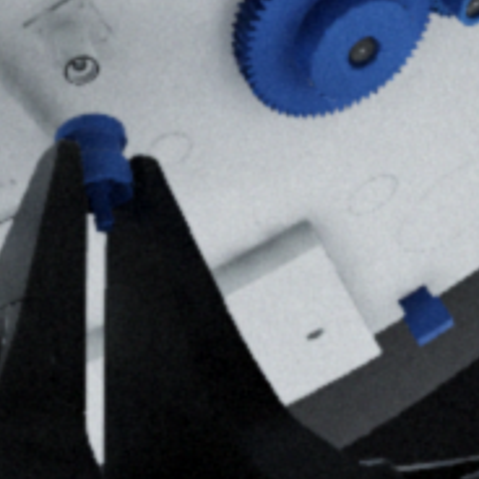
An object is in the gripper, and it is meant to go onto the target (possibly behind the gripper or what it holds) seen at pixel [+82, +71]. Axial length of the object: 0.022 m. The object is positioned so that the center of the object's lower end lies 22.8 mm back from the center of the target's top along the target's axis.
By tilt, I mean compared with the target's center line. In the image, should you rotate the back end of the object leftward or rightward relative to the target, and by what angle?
Rightward, 6°
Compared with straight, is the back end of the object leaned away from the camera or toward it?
Away from the camera
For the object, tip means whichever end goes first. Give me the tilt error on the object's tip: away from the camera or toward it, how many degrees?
Toward the camera, 8°
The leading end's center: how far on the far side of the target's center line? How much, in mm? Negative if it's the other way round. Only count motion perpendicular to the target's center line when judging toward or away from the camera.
-2.0
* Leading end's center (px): (89, 134)
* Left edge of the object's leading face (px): (54, 142)
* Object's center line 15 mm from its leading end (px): (100, 195)
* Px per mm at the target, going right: 4.3
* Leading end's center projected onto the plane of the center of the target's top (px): (68, 68)
